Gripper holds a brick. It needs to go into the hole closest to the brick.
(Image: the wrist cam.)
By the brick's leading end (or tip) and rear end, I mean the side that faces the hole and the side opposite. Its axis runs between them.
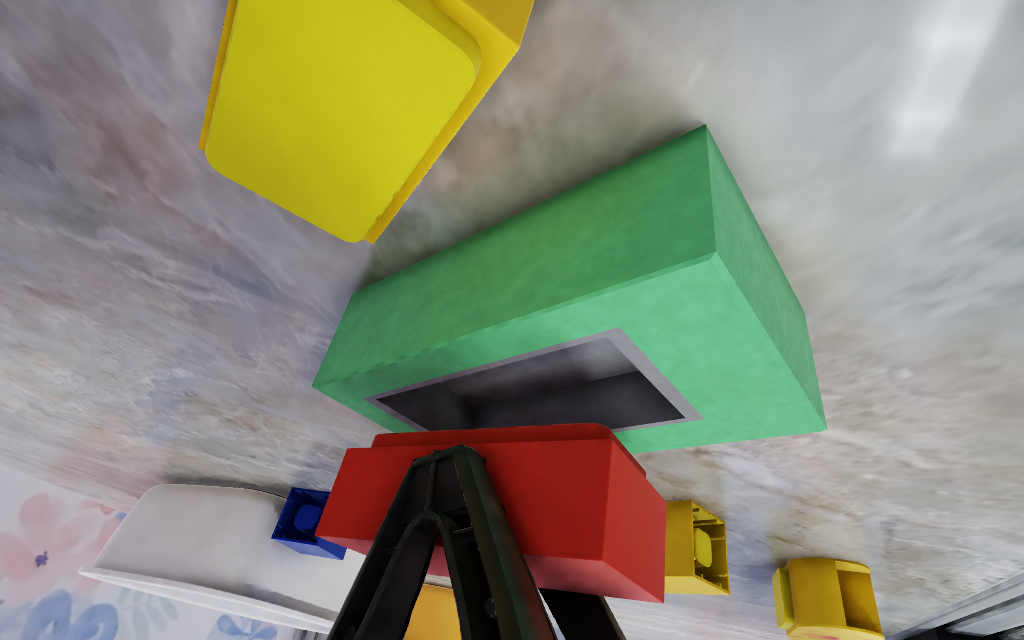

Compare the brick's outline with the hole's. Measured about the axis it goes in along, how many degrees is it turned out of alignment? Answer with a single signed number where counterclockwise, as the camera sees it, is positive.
-9.0 degrees
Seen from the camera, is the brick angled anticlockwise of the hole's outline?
No
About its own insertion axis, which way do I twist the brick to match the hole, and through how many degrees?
Counterclockwise, through 9.0 degrees.
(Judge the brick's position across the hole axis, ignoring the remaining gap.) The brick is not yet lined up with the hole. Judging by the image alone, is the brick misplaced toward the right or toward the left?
Toward the left
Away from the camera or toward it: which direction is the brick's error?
Away from the camera.
